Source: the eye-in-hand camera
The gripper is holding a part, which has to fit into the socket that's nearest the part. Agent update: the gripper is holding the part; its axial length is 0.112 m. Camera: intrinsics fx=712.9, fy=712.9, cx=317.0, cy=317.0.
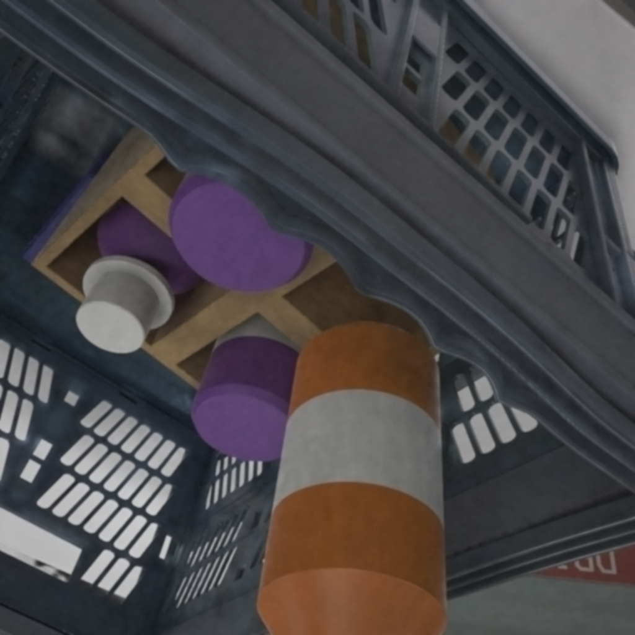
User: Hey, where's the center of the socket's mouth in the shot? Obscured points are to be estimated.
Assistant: (380, 308)
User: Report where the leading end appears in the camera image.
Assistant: (367, 367)
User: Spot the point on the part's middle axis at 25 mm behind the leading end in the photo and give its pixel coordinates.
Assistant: (362, 437)
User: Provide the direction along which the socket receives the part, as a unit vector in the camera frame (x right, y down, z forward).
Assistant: [0.17, -0.66, 0.73]
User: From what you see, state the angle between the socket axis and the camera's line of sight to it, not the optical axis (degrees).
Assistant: 41
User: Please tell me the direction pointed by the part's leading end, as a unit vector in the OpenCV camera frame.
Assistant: [0.10, -0.68, 0.73]
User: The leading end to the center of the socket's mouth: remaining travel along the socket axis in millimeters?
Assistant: 33.4 mm
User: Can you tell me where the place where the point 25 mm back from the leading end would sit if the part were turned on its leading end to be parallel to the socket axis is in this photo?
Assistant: (355, 436)
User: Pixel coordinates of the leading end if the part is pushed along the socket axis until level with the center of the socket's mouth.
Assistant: (379, 292)
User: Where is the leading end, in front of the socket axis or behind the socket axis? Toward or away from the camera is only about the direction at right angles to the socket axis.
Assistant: In front
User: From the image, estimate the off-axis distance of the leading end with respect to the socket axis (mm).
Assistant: 6.8
